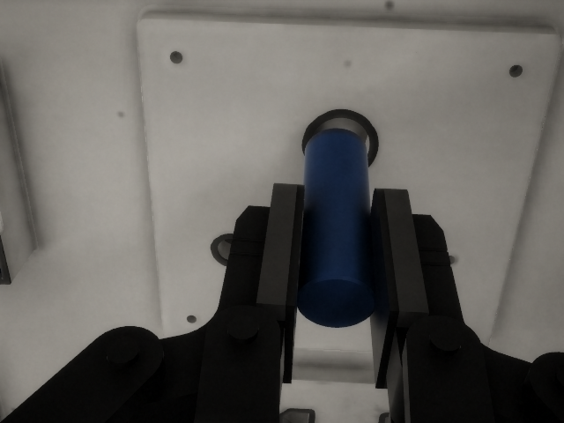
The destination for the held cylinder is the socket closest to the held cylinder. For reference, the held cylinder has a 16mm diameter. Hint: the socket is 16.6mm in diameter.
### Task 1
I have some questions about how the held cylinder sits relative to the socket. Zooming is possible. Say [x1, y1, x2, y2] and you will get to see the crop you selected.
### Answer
[160, 30, 480, 350]
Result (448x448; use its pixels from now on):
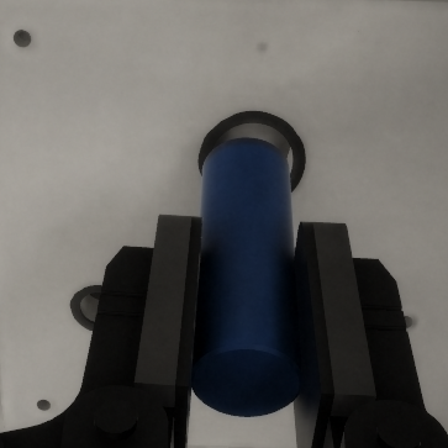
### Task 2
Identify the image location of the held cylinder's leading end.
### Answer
(245, 171)
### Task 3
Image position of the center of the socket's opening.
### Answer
(251, 161)
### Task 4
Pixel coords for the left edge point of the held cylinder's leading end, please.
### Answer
(202, 173)
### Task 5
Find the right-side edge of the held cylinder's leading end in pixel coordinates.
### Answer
(289, 169)
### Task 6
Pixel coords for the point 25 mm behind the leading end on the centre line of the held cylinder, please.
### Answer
(245, 264)
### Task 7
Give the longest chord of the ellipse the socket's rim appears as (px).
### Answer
83 px
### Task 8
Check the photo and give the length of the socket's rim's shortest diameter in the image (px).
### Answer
74 px
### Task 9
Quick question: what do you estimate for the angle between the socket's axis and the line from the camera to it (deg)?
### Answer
24°
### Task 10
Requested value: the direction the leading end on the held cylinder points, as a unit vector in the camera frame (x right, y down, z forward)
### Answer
[0.06, -0.67, 0.74]
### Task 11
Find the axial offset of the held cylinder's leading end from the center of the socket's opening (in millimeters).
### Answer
17.3 mm
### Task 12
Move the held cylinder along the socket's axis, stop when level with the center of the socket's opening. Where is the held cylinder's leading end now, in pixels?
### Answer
(243, 135)
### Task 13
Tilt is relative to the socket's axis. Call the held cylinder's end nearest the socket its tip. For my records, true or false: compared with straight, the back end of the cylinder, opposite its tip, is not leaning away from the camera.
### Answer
False
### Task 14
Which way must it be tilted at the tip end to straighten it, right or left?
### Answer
left
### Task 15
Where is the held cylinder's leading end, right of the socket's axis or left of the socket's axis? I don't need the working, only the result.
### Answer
Left
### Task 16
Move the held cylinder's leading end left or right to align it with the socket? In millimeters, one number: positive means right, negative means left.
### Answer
1.3
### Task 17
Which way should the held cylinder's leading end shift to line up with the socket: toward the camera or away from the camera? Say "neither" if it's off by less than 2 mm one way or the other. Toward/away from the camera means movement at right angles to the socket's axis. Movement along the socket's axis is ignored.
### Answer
Away
